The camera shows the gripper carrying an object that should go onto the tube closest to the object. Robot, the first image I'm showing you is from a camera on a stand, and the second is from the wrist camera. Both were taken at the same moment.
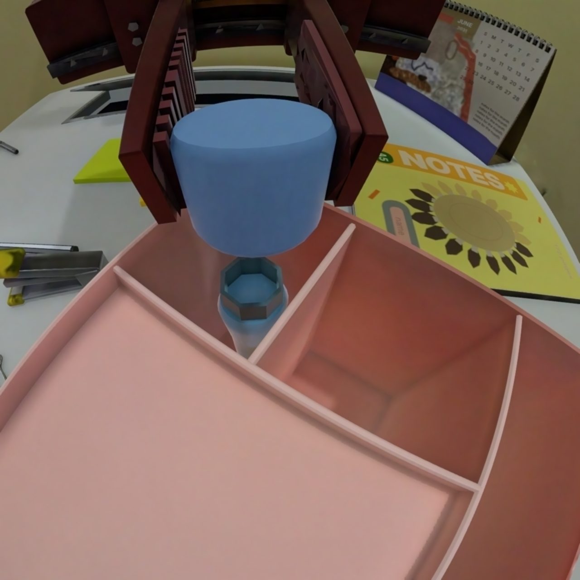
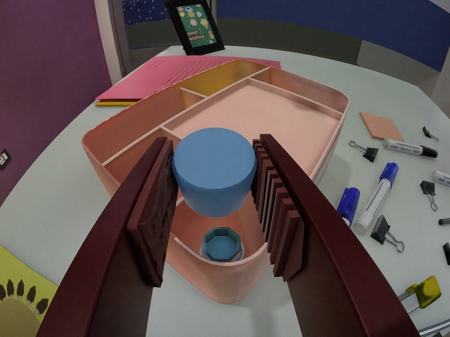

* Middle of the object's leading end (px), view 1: [256, 216]
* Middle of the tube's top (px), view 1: [251, 279]
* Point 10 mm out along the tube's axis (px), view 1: [249, 259]
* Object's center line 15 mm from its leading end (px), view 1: [253, 149]
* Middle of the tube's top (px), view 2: [221, 243]
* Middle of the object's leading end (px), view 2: [215, 189]
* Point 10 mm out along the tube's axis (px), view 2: [221, 235]
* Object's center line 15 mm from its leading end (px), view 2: [214, 166]
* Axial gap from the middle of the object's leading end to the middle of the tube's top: 33.9 mm
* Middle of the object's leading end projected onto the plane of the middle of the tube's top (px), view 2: [217, 229]
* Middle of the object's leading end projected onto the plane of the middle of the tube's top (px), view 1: [259, 301]
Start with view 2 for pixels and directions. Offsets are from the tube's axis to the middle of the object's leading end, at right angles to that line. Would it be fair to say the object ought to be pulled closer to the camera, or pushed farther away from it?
pulled
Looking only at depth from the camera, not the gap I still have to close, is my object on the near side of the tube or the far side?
It's on the far side.
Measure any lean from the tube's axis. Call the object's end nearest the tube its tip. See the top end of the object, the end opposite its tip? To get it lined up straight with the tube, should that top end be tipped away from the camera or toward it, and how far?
Away from the camera, 6 degrees.
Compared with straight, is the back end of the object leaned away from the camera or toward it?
Toward the camera
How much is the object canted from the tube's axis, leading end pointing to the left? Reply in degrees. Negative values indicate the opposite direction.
1
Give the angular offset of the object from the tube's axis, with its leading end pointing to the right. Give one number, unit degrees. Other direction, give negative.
-1
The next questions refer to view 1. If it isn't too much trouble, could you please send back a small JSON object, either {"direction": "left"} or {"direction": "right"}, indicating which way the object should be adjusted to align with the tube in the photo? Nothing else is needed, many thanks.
{"direction": "left"}
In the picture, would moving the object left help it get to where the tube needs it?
Yes
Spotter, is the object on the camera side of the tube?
Yes
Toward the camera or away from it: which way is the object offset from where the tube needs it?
Toward
